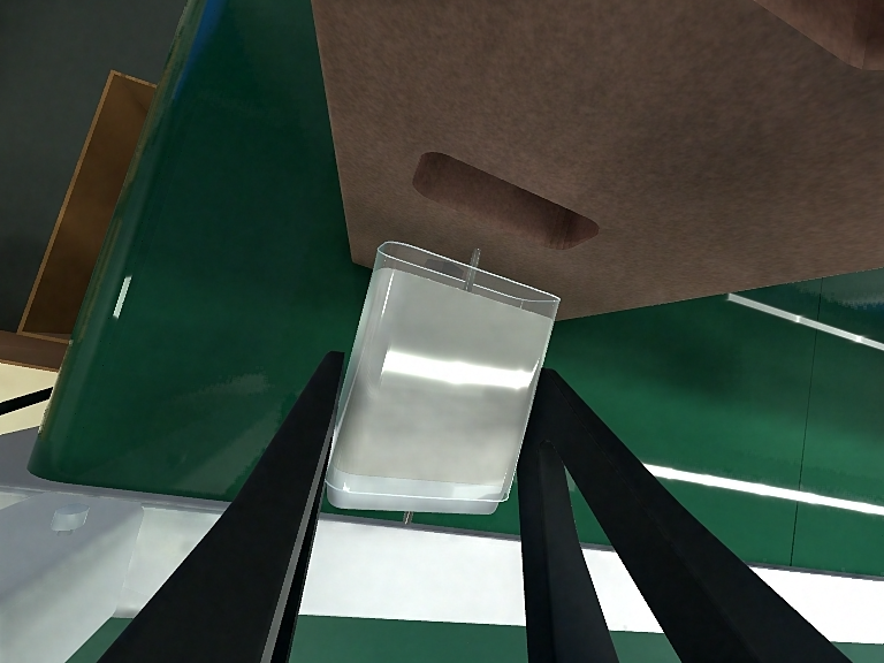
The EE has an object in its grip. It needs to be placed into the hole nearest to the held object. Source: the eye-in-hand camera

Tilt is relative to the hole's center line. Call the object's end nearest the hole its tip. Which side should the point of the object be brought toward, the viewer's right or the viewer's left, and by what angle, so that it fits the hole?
The viewer's right, 2°
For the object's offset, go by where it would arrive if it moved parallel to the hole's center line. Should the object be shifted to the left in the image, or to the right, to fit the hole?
It should be shifted to the right.
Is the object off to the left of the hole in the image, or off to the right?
It's off to the left.
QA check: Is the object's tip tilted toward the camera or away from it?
The tip is tilted 7° toward the camera.
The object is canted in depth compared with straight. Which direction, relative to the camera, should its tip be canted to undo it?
Away from the camera
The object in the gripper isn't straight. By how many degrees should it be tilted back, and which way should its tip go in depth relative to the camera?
7°, tip away from the camera
